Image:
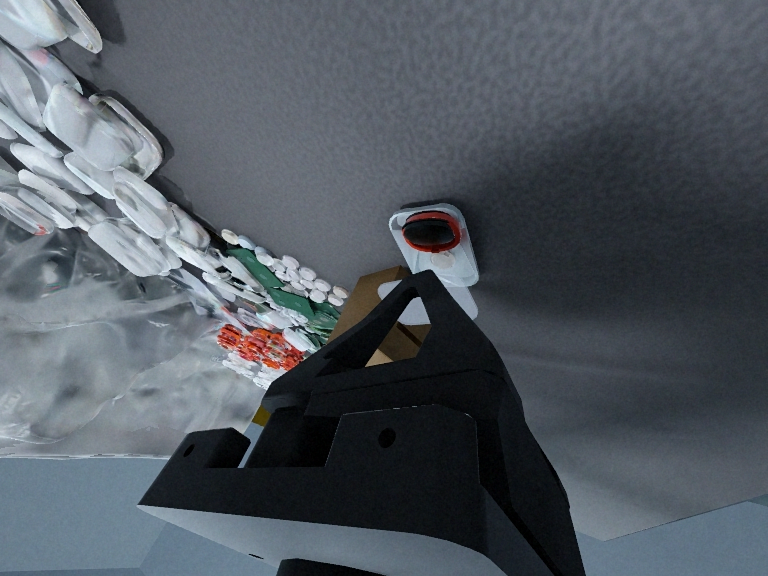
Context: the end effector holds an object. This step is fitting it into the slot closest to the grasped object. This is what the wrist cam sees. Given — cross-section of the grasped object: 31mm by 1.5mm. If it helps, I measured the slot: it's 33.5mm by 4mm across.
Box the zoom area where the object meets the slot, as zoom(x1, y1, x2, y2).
zoom(260, 160, 500, 400)
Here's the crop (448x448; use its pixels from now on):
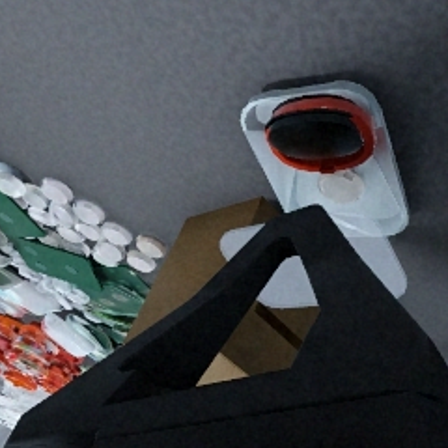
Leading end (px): [238, 273]
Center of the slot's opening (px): [287, 334]
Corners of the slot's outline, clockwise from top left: [258, 300], [317, 355], [314, 365], [254, 311]
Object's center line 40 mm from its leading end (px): [366, 256]
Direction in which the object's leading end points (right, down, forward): [-0.79, 0.14, 0.60]
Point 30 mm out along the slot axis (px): [370, 330]
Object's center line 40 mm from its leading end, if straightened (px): [356, 254]
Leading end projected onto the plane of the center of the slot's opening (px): [236, 273]
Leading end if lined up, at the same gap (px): [290, 334]

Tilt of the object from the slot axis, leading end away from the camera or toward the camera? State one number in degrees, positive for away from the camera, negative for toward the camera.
-7

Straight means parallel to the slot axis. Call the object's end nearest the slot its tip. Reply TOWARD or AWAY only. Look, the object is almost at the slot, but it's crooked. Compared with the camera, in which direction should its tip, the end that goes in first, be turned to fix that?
AWAY

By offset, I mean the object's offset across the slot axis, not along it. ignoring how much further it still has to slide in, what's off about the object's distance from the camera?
it's too close

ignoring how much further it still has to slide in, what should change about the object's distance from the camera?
make it farther

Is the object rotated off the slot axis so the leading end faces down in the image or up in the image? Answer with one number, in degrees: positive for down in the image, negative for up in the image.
-1

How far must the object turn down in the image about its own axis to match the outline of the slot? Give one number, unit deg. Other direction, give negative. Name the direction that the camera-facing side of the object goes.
7

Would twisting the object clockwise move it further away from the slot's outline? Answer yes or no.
Yes
